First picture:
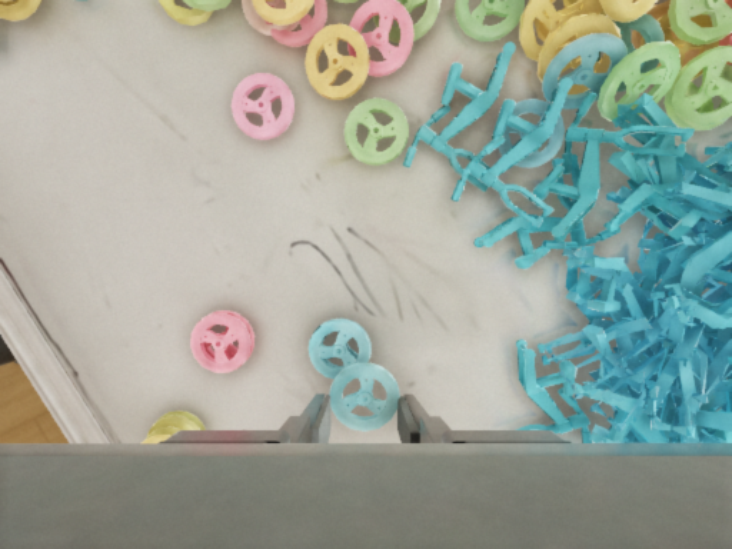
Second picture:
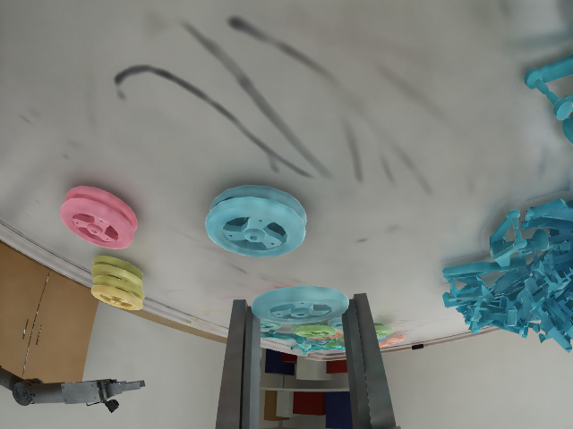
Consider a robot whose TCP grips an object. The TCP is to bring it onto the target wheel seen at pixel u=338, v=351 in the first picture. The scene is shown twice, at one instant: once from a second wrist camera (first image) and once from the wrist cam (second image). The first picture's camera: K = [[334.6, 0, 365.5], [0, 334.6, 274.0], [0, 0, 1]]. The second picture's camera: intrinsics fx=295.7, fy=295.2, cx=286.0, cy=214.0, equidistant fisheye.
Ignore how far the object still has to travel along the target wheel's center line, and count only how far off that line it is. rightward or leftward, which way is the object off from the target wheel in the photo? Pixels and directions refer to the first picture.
rightward
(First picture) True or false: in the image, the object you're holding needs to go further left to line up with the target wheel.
True
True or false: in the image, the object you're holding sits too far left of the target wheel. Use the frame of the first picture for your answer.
False
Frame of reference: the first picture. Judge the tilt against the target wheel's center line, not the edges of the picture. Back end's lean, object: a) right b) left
a
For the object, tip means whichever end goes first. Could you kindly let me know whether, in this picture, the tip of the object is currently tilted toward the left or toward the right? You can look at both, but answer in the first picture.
The tip is tilted toward the left.
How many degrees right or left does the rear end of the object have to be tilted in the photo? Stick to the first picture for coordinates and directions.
4° left.
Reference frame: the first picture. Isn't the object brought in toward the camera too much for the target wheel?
No
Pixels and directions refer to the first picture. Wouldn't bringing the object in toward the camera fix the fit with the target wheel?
Yes
